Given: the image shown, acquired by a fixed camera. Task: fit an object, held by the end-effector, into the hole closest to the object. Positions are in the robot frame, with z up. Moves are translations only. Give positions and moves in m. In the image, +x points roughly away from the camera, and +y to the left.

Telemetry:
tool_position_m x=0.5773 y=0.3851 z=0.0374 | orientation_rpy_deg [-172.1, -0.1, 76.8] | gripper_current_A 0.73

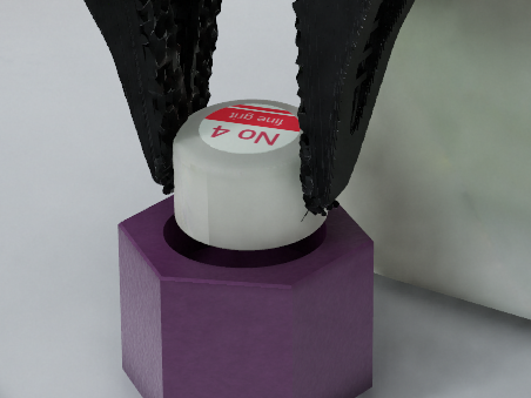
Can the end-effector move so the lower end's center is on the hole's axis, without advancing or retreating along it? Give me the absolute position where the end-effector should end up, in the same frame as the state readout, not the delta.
x=0.5740 y=0.3860 z=0.0374
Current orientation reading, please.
[-172.1, -0.1, 76.8]
